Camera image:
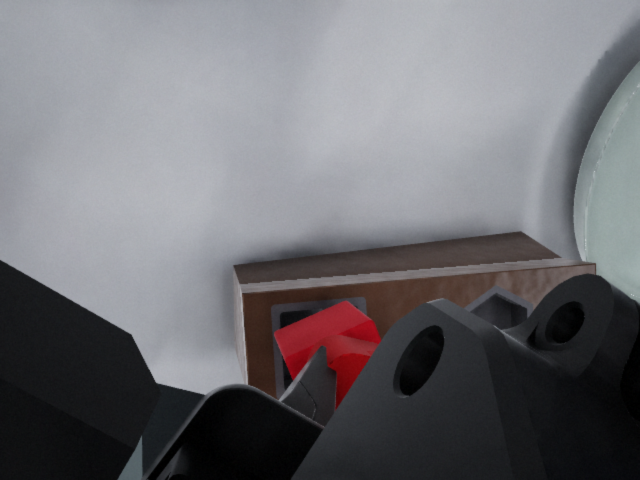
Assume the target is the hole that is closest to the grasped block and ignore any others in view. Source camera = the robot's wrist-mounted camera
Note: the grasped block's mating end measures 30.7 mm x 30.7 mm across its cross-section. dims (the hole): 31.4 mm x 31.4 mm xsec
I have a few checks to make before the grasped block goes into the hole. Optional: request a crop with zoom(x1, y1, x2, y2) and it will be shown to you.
zoom(230, 260, 390, 420)
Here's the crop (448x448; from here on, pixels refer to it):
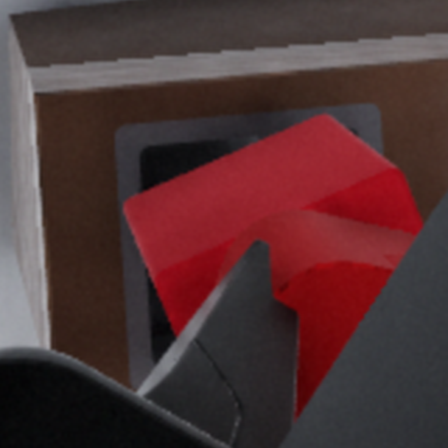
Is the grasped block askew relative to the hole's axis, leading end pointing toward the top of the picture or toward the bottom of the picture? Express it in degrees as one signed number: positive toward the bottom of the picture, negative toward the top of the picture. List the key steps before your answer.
Leading end at x=266, y=257
30 mm back along its center line: x=315, y=325
If it were straight, that would be at x=314, y=323
The difference has a component of 1.2 px toward the bottom of the picture
At about 8.4 px/mm, that's 1.2 / 8.4 = 0.1 mm
Its rear end leans asin(0.1 / 30) = 0° that way
Answer: 0
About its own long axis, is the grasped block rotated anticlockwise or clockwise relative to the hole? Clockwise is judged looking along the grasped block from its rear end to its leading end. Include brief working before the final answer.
Across its leading end, its midline runs from x=162, y=304 to x=369, y=211
Matched to the hole, that would run from x=154, y=269 to x=376, y=246
So it's rolled about 19° anticlockwise
Answer: Anticlockwise
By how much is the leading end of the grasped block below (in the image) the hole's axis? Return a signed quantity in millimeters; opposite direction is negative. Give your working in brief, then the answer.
Leading end at x=266, y=257, hole at x=256, y=246
Gap along the axis ≈ 8.2 mm
Pushed straight in, it lands at x=256, y=242
Its miss has a component of 4.1 px toward the top of the picture
Scale that way ≈ 7.01 px/mm
Offset = 4.1 / 7.01 = 0.6 mm
Answer: -0.6
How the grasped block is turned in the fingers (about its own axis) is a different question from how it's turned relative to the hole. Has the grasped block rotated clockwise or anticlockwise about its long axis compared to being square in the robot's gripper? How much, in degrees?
35 degrees clockwise
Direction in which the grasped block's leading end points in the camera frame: [-0.18, -0.07, 0.98]
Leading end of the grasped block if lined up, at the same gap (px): x=267, y=261
